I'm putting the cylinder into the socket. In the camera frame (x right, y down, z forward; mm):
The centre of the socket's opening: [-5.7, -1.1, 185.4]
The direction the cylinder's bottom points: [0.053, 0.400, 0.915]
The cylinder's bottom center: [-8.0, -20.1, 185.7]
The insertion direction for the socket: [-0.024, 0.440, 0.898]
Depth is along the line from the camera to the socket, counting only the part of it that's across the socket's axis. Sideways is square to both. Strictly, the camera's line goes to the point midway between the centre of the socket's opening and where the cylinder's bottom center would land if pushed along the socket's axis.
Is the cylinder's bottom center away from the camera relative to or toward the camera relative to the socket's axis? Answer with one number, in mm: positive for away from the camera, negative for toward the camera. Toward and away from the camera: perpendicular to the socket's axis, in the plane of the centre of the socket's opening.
17.2
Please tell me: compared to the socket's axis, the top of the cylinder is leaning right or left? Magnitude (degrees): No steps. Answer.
4° left
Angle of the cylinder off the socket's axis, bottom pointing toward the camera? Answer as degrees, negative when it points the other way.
-2
